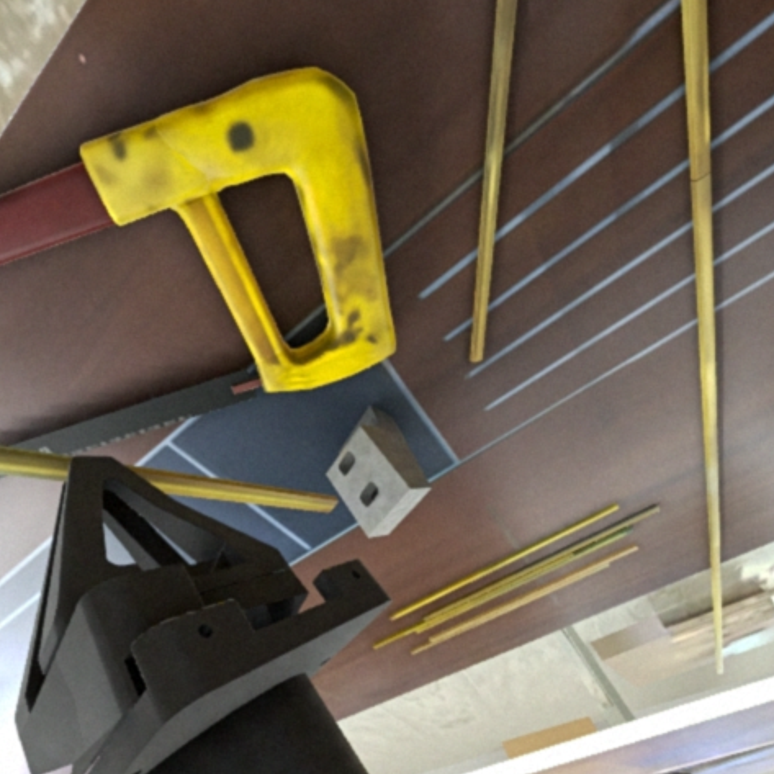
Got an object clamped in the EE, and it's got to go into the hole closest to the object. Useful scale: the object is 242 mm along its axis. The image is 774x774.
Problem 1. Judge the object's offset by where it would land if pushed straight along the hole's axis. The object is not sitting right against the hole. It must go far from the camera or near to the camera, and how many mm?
Far from the camera, by 2.3 mm.
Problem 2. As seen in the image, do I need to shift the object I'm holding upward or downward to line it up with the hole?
upward
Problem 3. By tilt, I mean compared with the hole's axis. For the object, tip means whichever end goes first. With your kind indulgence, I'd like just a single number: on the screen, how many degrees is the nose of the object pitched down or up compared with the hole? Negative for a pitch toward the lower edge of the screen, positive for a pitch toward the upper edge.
-8.6°
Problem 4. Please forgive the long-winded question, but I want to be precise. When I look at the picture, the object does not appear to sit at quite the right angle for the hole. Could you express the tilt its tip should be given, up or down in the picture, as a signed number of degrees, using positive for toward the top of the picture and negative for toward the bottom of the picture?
+8.6°
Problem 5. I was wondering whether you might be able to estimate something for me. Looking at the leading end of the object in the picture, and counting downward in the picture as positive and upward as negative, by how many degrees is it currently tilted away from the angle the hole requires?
+8.6°
